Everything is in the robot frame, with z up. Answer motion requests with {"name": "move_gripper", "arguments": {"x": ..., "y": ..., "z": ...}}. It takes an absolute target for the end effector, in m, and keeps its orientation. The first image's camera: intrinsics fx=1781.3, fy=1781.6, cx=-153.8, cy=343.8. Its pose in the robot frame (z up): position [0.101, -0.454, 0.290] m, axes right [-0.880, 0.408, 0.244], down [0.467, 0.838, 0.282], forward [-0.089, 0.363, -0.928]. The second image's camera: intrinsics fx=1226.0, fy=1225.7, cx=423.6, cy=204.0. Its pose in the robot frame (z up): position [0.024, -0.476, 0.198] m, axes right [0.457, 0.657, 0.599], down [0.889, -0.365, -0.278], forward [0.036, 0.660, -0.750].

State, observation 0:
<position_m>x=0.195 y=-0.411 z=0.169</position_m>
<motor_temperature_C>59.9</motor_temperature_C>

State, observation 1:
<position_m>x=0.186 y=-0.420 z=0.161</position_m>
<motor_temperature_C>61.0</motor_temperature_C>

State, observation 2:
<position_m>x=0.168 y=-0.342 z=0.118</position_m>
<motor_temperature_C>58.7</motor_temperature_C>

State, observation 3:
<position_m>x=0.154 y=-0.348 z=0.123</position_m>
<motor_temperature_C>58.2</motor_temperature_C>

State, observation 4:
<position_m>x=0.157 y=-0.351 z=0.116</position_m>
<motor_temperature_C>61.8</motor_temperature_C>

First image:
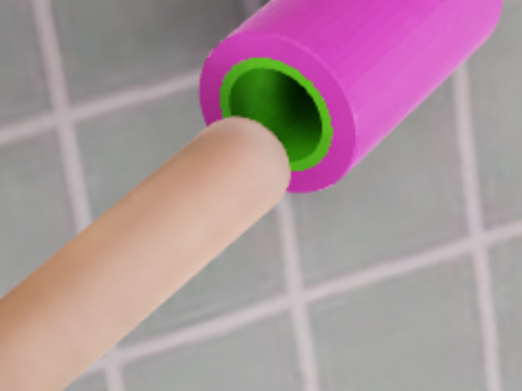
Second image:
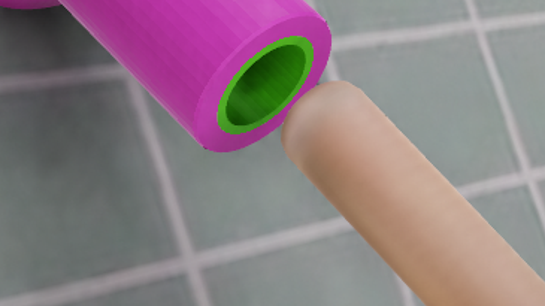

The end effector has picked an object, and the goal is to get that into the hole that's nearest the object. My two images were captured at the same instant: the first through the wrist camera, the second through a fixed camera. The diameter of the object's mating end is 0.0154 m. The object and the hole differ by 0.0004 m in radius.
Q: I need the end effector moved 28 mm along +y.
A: {"name": "move_gripper", "arguments": {"x": 0.157, "y": -0.323, "z": 0.116}}
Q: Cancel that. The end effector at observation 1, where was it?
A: x=0.186 y=-0.420 z=0.161
